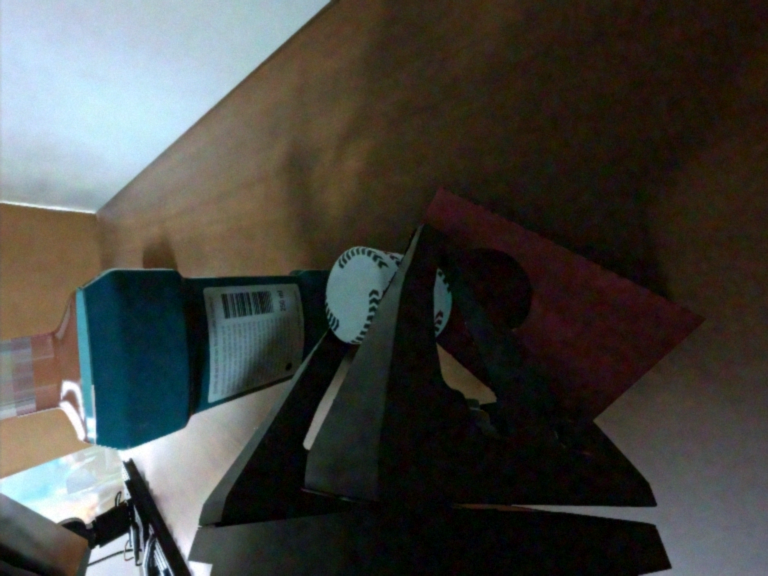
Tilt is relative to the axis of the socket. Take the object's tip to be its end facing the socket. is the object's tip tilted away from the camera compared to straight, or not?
no
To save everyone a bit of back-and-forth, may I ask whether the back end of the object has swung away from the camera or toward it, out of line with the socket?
Away
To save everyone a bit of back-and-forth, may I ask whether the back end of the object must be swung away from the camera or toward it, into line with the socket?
Toward
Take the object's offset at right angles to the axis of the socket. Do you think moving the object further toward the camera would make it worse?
No
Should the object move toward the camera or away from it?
toward
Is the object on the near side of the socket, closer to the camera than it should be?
No
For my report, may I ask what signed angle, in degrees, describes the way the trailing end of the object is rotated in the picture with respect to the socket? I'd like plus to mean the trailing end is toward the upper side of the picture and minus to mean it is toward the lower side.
+10.9°
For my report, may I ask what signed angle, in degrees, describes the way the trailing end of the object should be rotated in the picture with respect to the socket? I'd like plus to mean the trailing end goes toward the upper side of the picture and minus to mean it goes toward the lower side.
-10.9°
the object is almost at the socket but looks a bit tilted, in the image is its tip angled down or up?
its tip is angled down.
